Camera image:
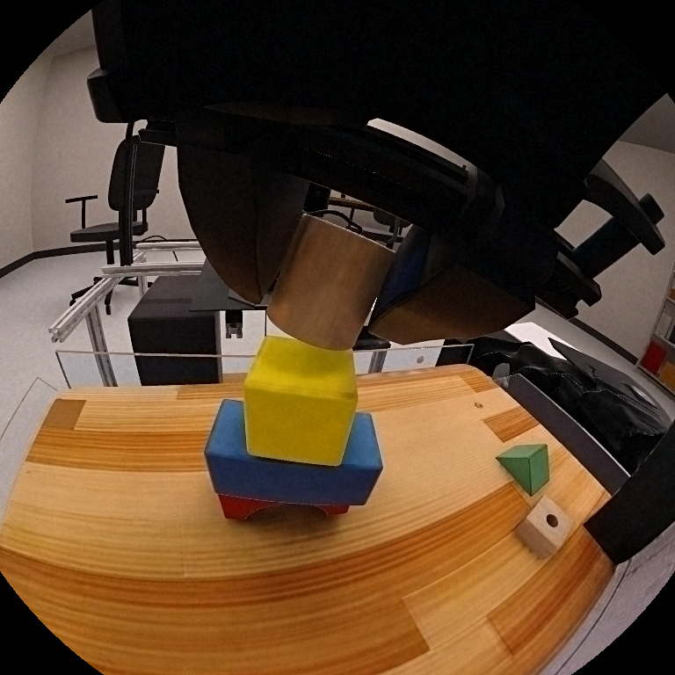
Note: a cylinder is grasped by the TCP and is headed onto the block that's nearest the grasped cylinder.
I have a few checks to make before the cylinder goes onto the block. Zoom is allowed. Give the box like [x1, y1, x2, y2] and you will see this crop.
[160, 190, 410, 440]
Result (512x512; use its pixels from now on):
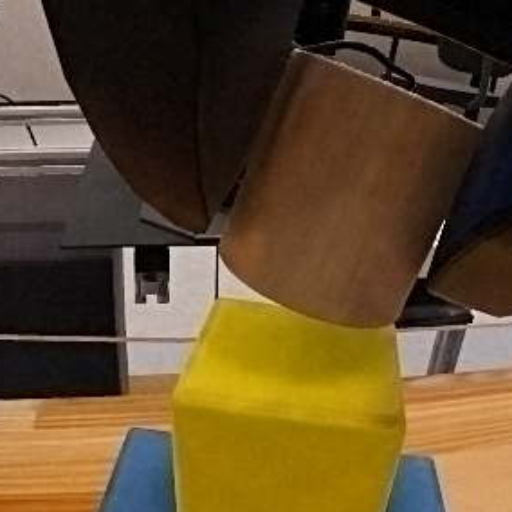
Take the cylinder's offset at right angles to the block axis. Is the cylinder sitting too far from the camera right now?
Yes
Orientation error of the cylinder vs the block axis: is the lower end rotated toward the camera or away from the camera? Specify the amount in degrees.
Toward, 6°
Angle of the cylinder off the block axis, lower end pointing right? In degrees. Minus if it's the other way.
-14
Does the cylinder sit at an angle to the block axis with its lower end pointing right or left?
Left
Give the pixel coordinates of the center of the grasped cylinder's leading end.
(309, 279)
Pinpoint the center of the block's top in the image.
(298, 350)
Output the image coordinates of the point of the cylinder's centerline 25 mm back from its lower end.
(376, 119)
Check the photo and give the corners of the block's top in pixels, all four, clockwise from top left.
(215, 291), (396, 316), (409, 427), (167, 394)
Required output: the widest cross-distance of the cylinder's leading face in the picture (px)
193 px
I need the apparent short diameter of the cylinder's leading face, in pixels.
64 px
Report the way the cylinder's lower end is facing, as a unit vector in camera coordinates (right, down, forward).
[-0.39, 0.86, 0.33]
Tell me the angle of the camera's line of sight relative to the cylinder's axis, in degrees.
71°
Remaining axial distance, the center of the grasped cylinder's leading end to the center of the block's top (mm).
8.1 mm
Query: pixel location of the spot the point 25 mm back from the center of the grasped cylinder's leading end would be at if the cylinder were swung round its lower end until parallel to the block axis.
(333, 109)
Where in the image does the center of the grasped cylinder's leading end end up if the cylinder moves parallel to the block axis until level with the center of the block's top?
(303, 326)
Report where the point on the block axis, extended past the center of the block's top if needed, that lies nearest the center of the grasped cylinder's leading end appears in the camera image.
(304, 300)
